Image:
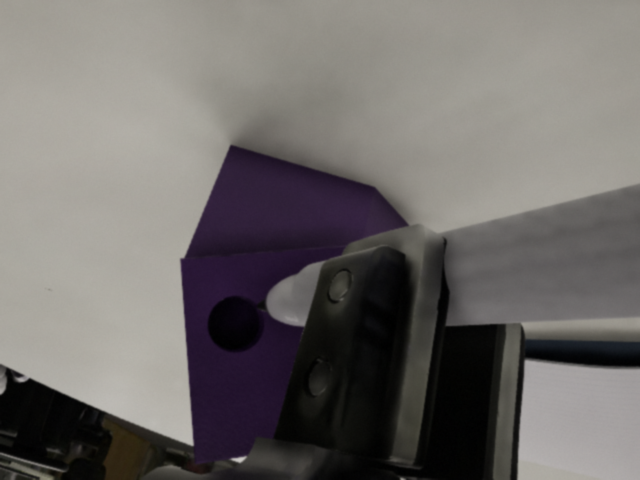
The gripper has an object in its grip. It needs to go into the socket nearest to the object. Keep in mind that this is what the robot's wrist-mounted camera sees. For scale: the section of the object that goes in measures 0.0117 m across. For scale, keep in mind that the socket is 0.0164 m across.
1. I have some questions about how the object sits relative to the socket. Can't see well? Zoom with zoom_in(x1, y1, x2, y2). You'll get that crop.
zoom_in(170, 200, 330, 360)
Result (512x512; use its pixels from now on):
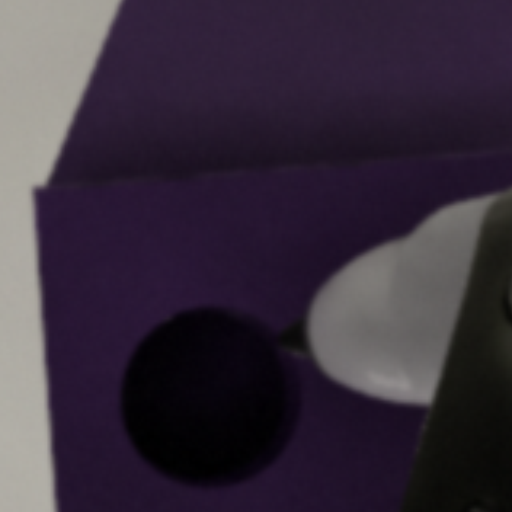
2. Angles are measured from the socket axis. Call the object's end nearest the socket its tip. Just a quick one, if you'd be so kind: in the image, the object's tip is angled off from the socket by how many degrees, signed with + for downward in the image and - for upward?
+3°
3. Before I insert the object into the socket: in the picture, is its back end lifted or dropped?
Lifted
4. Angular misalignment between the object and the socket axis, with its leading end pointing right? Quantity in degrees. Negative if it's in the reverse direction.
-24
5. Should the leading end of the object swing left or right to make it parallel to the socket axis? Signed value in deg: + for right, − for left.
24
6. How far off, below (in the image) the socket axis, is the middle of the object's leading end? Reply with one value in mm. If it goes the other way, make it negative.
-5
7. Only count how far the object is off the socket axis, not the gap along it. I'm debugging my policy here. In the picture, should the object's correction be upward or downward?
Downward
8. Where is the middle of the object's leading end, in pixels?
(293, 338)
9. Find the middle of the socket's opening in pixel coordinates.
(212, 396)
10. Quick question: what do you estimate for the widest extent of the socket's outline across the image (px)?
184 px
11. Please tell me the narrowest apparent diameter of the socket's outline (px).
178 px
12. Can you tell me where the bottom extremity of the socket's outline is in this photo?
(210, 488)
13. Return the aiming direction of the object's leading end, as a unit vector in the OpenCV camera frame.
[-0.58, 0.16, 0.80]
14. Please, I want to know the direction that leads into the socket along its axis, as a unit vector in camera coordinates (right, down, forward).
[-0.20, 0.13, 0.97]
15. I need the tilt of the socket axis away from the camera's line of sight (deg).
4 deg
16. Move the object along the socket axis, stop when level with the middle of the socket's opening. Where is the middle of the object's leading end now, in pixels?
(278, 340)
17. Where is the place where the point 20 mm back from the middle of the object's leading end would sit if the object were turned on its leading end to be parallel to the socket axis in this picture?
(322, 333)
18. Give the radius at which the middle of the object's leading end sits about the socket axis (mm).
8 mm
